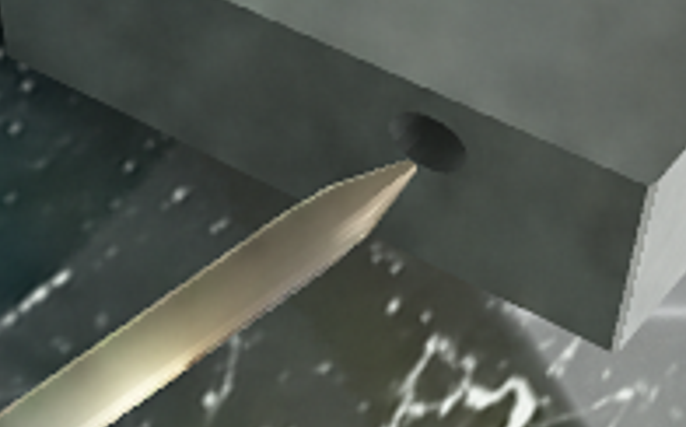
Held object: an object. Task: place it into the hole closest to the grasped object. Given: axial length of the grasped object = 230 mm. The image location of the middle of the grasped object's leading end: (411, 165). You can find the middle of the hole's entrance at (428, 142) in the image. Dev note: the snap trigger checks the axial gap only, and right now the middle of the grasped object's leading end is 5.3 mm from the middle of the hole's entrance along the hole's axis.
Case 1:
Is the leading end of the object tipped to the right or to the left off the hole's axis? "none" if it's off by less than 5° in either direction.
Right
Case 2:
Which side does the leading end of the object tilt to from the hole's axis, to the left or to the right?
Right
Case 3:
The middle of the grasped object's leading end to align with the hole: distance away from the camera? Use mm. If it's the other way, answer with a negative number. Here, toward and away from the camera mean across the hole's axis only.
5.0
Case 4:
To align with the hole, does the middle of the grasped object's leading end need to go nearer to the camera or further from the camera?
Further
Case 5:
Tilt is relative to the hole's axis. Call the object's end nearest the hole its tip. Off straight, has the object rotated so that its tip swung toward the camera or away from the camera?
Away from the camera
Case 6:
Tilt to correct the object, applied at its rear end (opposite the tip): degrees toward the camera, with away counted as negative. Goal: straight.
-2°
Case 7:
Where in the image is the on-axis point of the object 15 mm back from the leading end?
(252, 278)
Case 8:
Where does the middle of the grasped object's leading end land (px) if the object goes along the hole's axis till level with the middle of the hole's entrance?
(455, 115)
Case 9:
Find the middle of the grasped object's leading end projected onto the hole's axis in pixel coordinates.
(384, 191)
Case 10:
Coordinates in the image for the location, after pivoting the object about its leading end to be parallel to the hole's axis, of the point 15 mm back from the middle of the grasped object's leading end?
(283, 310)
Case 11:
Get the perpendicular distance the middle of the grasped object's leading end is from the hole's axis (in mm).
5.0
